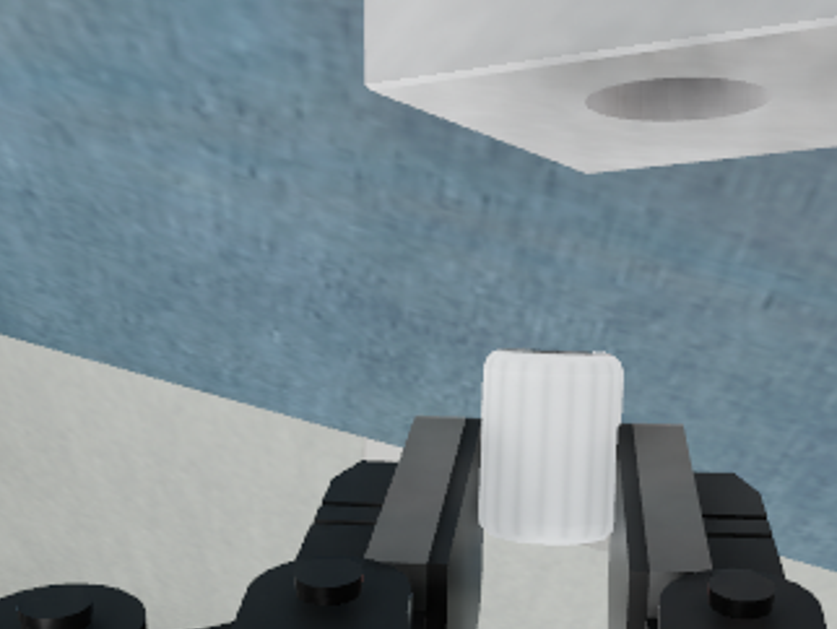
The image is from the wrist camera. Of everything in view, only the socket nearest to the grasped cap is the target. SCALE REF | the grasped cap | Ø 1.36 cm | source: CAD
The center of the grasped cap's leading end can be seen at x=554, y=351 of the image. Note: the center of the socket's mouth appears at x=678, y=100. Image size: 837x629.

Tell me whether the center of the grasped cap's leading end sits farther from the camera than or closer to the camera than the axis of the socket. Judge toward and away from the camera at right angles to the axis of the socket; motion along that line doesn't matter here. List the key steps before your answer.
Leading end at x=554, y=351, socket at x=678, y=100
Gap along the axis ≈ 24.3 mm
Pushed straight in, it lands at x=549, y=110
Its miss has a component of 6.4 px farther from the camera
Scale that way ≈ 2.33 px/mm
Offset = 6.4 / 2.33 = 2.7 mm
So: farther
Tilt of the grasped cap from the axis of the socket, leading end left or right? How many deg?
4 deg right
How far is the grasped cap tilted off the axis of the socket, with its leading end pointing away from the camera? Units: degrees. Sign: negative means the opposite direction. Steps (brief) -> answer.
If it were straight, the grasped cap would be seen about 86° from end-on
It's seen about 92° from end-on
Its rear end leans 92 - 86 = 6° farther from the camera, so its leading end points closer to the camera
So: -6
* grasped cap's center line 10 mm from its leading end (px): x=550, y=452
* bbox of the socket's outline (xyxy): [585, 77, 771, 121]
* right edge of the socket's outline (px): x=772, y=98
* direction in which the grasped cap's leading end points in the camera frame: [0.04, -1.00, -0.01]
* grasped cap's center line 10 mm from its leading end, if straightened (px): x=556, y=452
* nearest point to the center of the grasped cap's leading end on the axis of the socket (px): x=684, y=346
